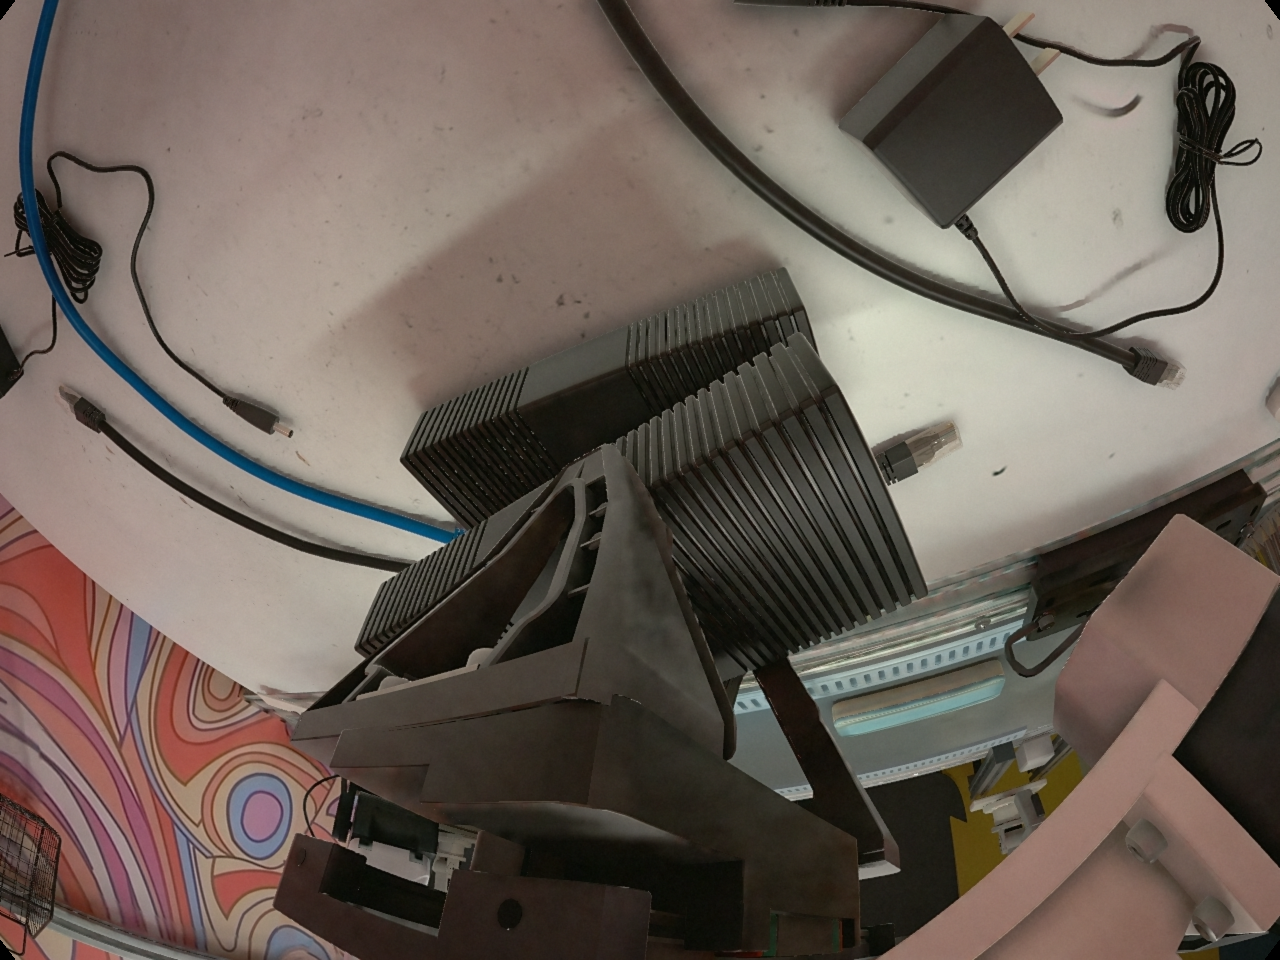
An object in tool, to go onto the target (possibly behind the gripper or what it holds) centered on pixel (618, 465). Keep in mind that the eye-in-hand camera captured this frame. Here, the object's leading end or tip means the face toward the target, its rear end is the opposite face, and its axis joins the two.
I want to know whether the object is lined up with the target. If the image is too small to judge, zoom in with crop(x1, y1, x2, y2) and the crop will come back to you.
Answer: crop(280, 100, 1050, 870)
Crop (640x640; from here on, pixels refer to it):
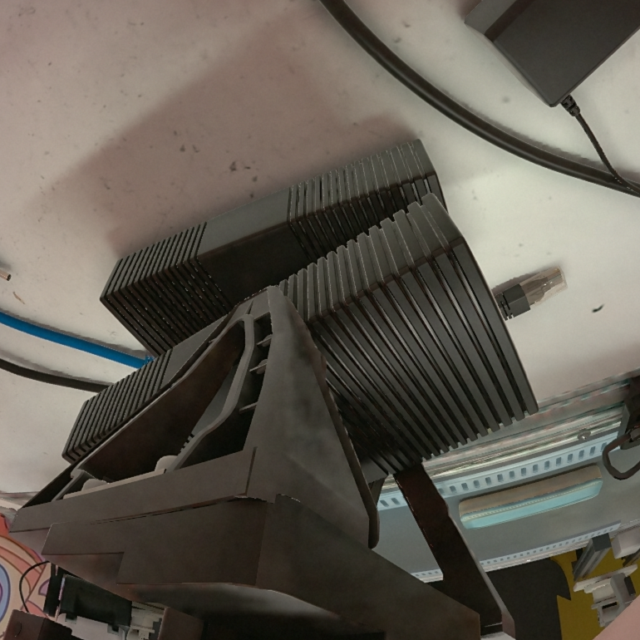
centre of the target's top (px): [281, 303]
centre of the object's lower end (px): [284, 384]
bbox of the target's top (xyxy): [96, 168, 474, 388]
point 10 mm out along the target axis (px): [279, 322]
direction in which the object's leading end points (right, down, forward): [0.01, -0.59, 0.81]
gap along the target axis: 38 mm
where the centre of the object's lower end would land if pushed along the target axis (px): [289, 303]
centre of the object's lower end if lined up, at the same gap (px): [274, 384]
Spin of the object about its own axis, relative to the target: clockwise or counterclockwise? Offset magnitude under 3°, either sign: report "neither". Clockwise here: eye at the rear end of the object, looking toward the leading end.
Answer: counterclockwise
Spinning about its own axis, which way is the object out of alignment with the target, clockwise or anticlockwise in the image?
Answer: It's out anticlockwise.
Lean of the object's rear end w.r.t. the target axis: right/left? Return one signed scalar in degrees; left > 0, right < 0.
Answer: -1
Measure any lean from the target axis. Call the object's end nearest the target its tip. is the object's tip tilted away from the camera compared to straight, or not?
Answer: yes
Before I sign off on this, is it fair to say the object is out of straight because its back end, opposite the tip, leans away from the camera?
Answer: No
